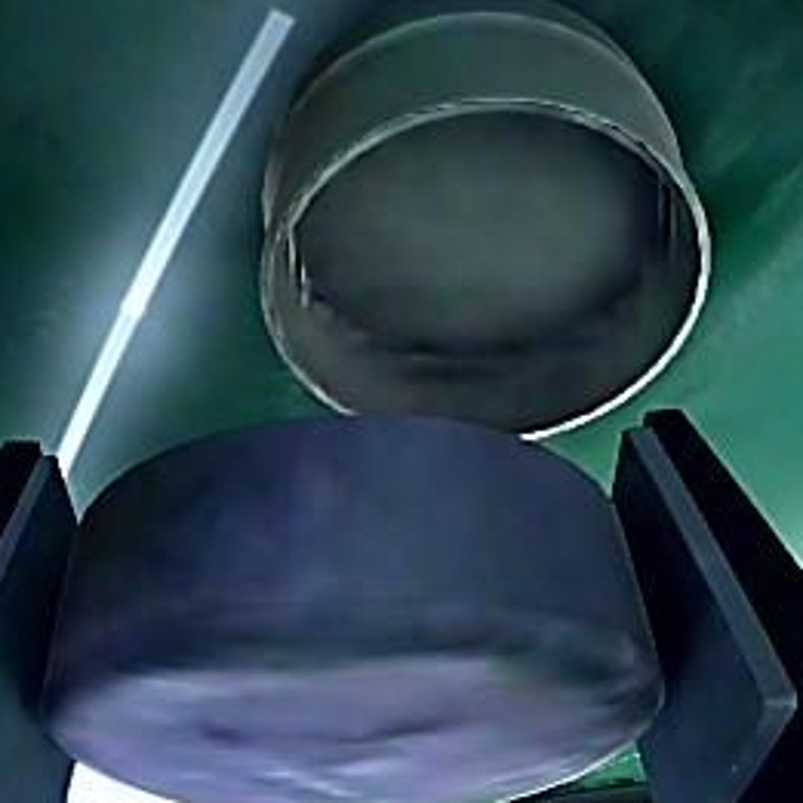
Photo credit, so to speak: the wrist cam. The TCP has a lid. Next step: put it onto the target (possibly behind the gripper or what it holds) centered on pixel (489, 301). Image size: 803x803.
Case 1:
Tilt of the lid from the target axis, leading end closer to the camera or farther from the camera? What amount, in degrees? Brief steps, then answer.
Leading end at [349, 595]
20 mm back along its center line: [354, 762]
If it were straight, that would be at [340, 763]
The difference has a component of 0.8 px closer to the camera
At about 2.65 px/mm, that's 0.8 / 2.65 = 0.3 mm
Its tail end leans asin(0.3 / 20) = 1° that way, so its leading end points farther from the camera
Final answer: Farther, 1°
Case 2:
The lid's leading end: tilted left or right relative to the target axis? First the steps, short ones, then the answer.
Leading end at [349, 595]
20 mm back along its center line: [354, 762]
If it were straight, that would be at [340, 763]
The difference has a component of 15.0 px right
At about 10.01 px/mm, that's 15.0 / 10.01 = 1.5 mm
Its tail end leans asin(1.5 / 20) = 4° that way, so its leading end points left
Final answer: Left
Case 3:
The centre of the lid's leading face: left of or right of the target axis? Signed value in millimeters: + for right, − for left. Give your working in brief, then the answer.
Leading end at [349, 595], target at [489, 301]
Gap along the axis ≈ 32.6 mm
Pushed straight on, it lands at [359, 387]
Its miss has a component of 133.7 px left
Scale that way ≈ 7.54 px/mm
Offset = 133.7 / 7.54 = 17.7 mm
Final answer: -17.7
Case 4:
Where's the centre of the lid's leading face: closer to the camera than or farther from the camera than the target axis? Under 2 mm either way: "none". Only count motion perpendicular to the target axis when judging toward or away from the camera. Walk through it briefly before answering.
Leading end at [349, 595], target at [489, 301]
Gap along the axis ≈ 32.6 mm
Pushed straight on, it lands at [359, 387]
Its miss has a component of 80.8 px farther from the camera
Scale that way ≈ 5.42 px/mm
Offset = 80.8 / 5.42 = 14.9 mm
Final answer: Farther
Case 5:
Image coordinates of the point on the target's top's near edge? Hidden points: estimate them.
[493, 87]
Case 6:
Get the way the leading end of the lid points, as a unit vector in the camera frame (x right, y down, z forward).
[-0.02, -0.62, 0.78]
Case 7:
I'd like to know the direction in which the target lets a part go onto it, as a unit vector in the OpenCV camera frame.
[0.05, -0.64, 0.77]
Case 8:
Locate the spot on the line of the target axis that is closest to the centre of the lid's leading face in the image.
[518, 519]
